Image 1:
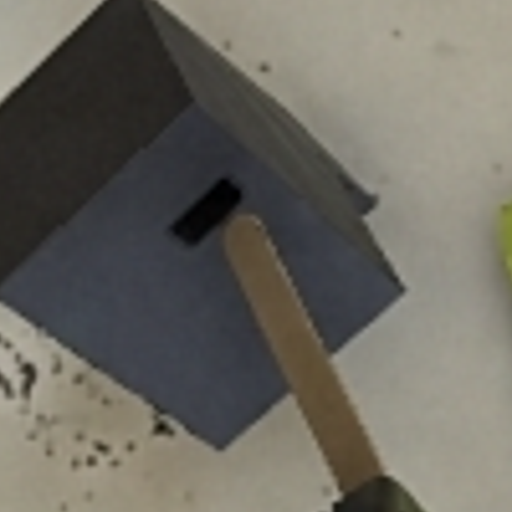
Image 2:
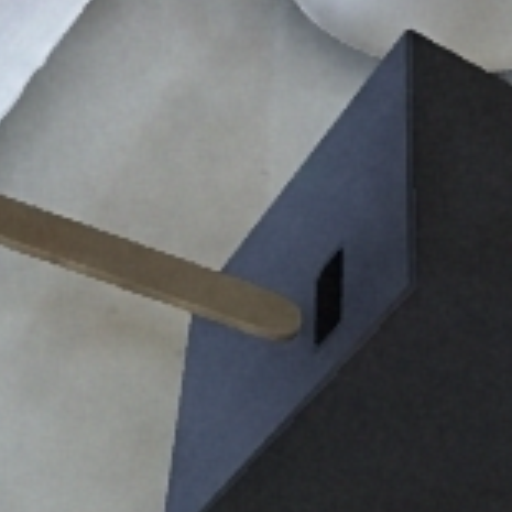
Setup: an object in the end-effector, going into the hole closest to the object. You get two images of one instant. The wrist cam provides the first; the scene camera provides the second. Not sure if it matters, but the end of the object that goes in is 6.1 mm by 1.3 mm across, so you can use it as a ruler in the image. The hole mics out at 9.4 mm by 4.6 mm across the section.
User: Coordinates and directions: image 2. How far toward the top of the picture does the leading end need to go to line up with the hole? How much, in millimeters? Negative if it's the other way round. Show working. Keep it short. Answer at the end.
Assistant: Leading end at (298, 324), hole at (328, 297)
Gap along the axis ≈ 1.2 mm
Pushed straight in, it lands at (311, 330)
Its miss has a component of 36.5 px toward the bottom of the picture
Scale that way ≈ 11.58 px/mm
Offset = 36.5 / 11.58 = 3.2 mm
Answer: 3.2

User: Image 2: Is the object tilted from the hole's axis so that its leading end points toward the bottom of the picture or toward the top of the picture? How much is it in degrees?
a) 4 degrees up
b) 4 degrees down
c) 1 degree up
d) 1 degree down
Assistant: a

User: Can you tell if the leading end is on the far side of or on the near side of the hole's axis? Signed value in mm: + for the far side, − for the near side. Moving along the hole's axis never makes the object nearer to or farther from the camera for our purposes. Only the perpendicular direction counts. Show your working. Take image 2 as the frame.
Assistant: Image 2: leading end at (298, 324), hole at (328, 297)
Image 1: leading end at (234, 221), hole at (207, 213)
Let g be the gap along the axis, d the offset away from image 2's camera, and s the offset downward in image 2
s ≈ 3.2 mm
In image 2 it looks 1.3 mm out along the axis: 0.94 g + 0.35 d = 1.3
In image 1 it looks 2.5 mm across the axis (right is positive): -0.48 d + 0.88 s = 2.5
Solving: g = 1.1 mm, d = 0.7 mm
Answer: 0.7

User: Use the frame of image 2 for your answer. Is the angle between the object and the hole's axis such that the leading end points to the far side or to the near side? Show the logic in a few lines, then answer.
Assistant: If it were straight, the object would be seen about 70° from end-on
It's seen about 80° from end-on
Its tail end leans 80 - 70 = 10° to the far side, so its leading end points to the near side
Answer: Near side

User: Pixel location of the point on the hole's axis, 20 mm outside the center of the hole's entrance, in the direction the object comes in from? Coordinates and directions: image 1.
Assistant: (255, 309)

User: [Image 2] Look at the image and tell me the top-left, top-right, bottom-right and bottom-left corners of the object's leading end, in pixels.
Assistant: (303, 302), (299, 338), (294, 348), (298, 311)

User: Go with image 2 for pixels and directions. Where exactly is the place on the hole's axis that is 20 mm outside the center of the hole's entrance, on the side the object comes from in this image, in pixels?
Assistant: (116, 201)

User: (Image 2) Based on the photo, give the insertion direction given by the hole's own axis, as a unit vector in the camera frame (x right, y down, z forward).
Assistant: [0.85, 0.37, 0.38]

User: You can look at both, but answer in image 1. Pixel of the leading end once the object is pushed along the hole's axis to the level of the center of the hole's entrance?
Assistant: (232, 216)
